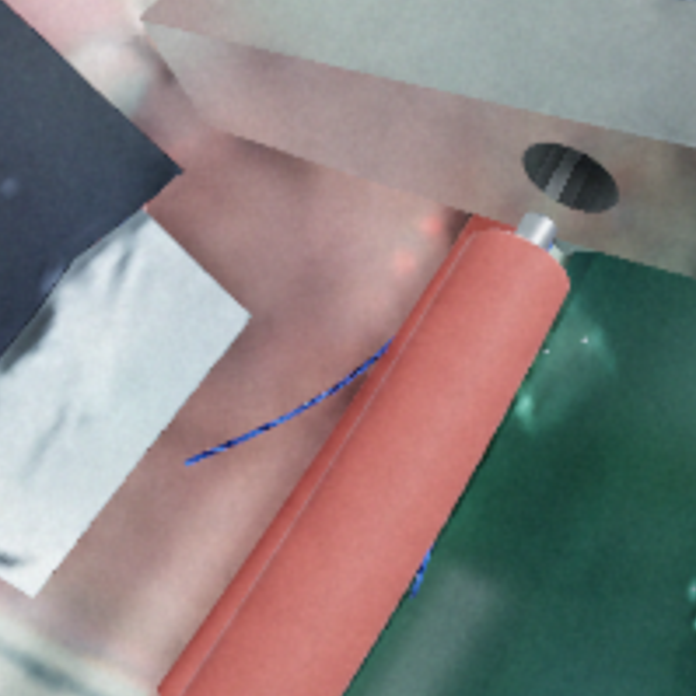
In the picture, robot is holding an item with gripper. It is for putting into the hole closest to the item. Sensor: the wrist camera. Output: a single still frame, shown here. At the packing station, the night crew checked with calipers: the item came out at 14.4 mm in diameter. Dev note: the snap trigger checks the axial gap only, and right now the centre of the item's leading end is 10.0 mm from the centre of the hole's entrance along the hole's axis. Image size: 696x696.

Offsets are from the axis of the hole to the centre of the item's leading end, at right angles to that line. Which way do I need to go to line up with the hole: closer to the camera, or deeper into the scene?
Deeper into the scene.
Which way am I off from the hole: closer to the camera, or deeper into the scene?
Closer to the camera.
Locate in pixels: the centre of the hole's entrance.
[569, 178]
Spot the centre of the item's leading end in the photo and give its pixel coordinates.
[541, 222]
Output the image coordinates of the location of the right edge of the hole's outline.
[616, 204]
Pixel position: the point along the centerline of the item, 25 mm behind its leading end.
[452, 381]
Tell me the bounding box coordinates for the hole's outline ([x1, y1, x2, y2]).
[522, 142, 619, 212]
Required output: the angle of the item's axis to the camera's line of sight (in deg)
62
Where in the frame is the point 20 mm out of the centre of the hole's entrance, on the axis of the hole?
[506, 292]
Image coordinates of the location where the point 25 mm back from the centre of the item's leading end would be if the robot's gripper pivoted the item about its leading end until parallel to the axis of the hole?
[450, 380]
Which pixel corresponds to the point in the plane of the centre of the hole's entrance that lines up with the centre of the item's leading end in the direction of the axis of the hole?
[572, 166]
